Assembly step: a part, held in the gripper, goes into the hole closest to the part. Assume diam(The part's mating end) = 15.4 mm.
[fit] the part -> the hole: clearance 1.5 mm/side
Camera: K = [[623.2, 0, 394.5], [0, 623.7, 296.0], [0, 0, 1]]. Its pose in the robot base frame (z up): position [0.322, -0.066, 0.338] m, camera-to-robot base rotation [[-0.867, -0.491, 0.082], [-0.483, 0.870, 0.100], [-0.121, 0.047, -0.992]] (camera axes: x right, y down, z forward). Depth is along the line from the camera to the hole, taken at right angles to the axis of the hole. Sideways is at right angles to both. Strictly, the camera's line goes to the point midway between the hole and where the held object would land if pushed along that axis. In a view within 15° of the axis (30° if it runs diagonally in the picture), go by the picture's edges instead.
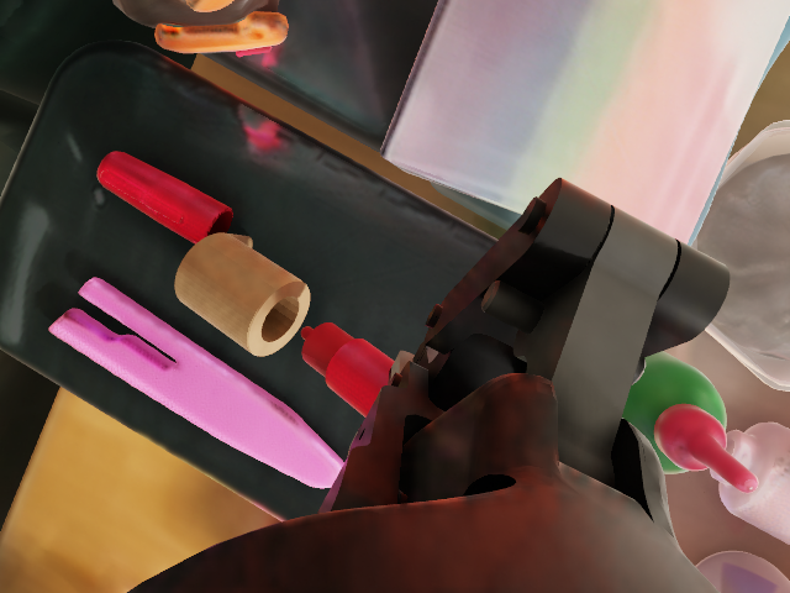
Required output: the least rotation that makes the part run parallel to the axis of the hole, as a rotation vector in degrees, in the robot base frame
[0, -11, 0]
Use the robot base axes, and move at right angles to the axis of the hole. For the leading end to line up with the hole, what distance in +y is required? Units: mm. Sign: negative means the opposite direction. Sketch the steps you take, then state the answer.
Move down in the image ≈ 1.3 mm, along [0.07, 0.97, 0.23]
Move away from the camera ≈ 4.0 mm, along [-0.29, 0.25, -0.92]
y: 1.3 × 0.97 + 4.0 × 0.25 = 2.3 mm
Answer: 2.3
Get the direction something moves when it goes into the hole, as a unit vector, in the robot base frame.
[0.95, 0.00, -0.30]
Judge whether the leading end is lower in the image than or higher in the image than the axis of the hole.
higher
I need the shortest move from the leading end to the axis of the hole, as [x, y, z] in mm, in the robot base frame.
[-1.1, 2.2, -3.4]
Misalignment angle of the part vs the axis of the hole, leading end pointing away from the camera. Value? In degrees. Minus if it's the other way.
11
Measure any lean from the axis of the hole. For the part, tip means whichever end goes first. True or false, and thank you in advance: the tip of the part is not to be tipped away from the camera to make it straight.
True
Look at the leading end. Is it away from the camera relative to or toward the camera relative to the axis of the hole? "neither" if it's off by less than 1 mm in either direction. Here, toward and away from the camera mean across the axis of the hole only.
toward
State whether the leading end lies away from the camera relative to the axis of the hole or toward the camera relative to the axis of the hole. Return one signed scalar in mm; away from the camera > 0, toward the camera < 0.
-4.0
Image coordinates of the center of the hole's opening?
(280, 319)
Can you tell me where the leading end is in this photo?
(303, 330)
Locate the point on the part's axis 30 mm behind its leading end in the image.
(364, 377)
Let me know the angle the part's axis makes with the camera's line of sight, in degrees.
51°
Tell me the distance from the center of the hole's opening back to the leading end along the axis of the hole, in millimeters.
11.5 mm
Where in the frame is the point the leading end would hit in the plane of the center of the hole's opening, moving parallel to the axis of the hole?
(278, 312)
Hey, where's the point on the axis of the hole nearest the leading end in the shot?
(305, 336)
